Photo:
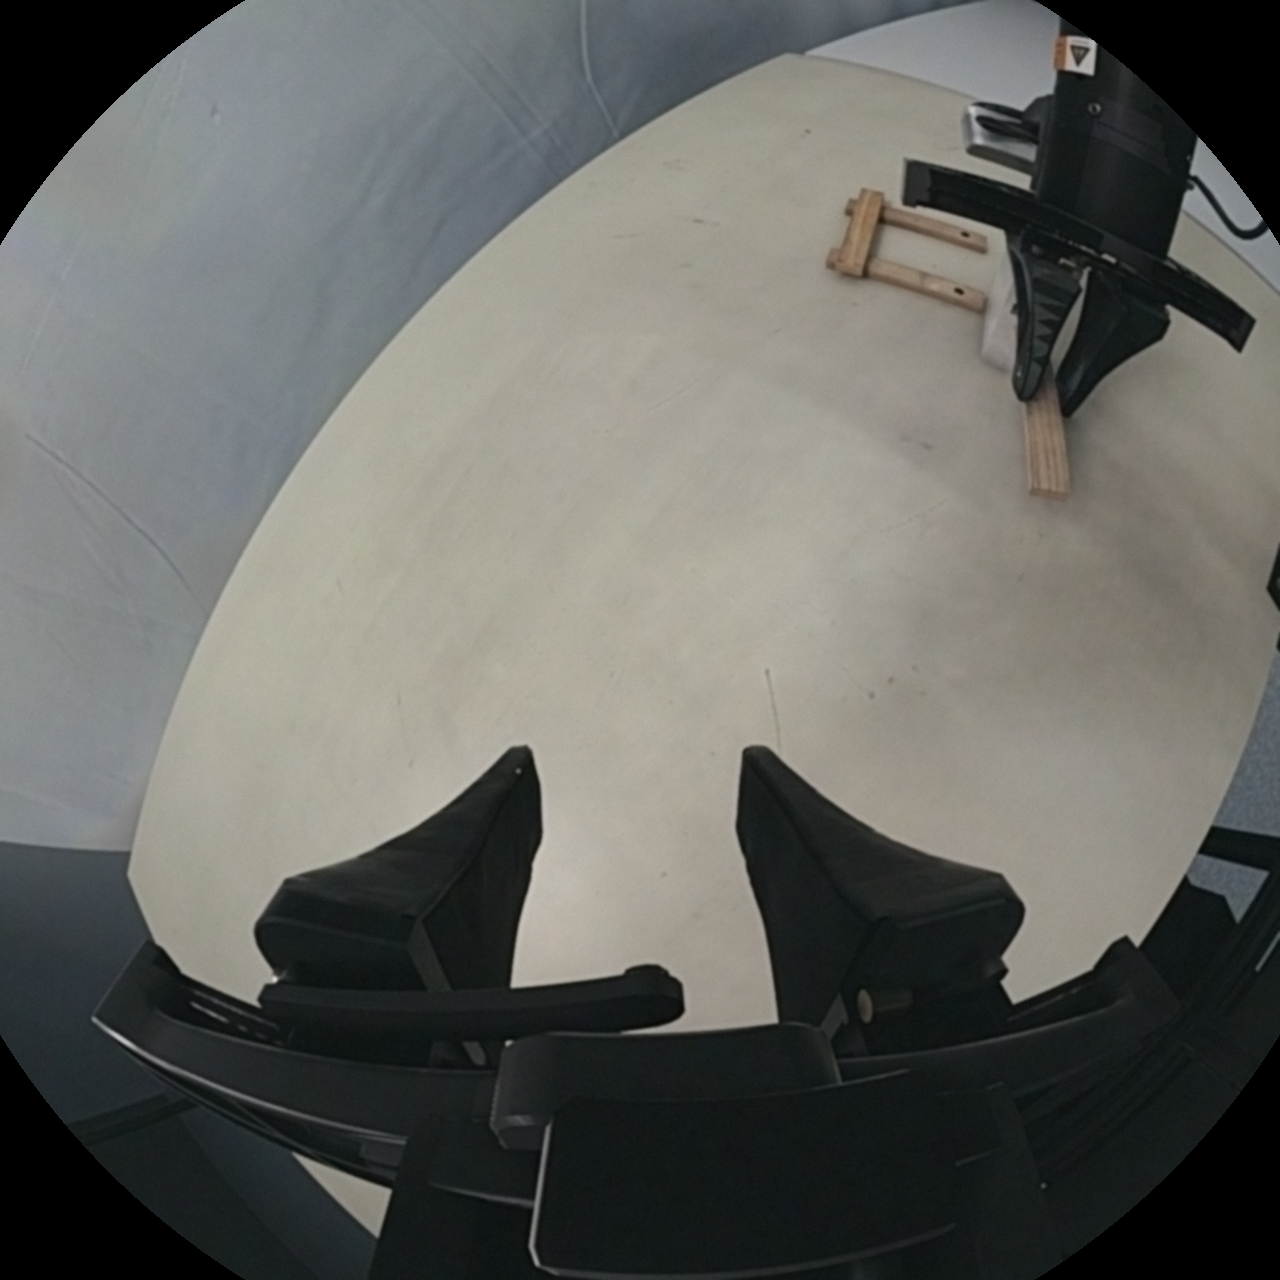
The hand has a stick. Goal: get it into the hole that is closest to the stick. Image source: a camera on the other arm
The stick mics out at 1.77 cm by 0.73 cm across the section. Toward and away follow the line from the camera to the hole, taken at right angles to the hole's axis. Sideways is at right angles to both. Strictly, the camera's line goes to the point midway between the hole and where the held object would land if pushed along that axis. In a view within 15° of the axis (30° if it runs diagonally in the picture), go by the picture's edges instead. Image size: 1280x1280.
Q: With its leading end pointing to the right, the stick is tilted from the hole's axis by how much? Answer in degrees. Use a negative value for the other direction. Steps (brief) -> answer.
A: Leading end at (1028,331)
50 mm back along its center line: (1039,394)
If it were straight, that would be at (1024,398)
The difference has a component of 14.1 px to the right
At about 1.98 px/mm, that's 14.1 / 1.98 = 7.1 mm
Its tail end leans asin(7.1 / 50) = 8° that way, so its leading end points to the left
Answer: -8
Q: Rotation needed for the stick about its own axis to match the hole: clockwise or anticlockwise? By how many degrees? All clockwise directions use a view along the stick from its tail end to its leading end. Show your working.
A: Across its leading end, its midline runs from (1012,329) to (1043,333)
Matched to the hole, that would run from (1013,326) to (1042,336)
So it's rolled about 14° anticlockwise
Answer: Clockwise, 14°
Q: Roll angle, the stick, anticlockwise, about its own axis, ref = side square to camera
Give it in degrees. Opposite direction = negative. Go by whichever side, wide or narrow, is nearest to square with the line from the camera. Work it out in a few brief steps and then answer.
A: Across its leading end, its midline runs from (1012,329) to (1043,333)
Square to the camera, that would run from (1012,332) to (1043,330)
So it's rolled about 14° clockwise
Answer: -14
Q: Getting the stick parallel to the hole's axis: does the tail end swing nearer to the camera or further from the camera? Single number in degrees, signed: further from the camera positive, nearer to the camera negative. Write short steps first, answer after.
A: If it were straight, the stick would be seen about 42° from end-on
It's seen about 37° from end-on
Its tail end leans 42 - 37 = 5° nearer to the camera, so its leading end points further from the camera
Answer: 5
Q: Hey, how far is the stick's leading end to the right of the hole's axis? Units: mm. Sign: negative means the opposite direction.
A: 0.4
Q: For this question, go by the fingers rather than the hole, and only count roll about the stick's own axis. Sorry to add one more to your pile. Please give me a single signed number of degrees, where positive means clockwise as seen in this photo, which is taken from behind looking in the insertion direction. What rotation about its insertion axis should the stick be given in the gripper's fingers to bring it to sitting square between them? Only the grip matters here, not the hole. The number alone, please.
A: 16
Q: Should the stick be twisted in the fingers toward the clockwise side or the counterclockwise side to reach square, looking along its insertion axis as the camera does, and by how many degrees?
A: the clockwise side, 16 degrees
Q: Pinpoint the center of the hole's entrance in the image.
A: (1027,314)
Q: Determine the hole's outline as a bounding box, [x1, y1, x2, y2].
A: [1009, 302, 1045, 326]
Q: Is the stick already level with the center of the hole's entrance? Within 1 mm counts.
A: No
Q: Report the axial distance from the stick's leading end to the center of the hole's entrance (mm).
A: 14.3 mm
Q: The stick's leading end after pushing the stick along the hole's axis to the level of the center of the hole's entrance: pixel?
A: (1028,315)
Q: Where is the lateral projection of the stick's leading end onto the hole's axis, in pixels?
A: (1027,331)
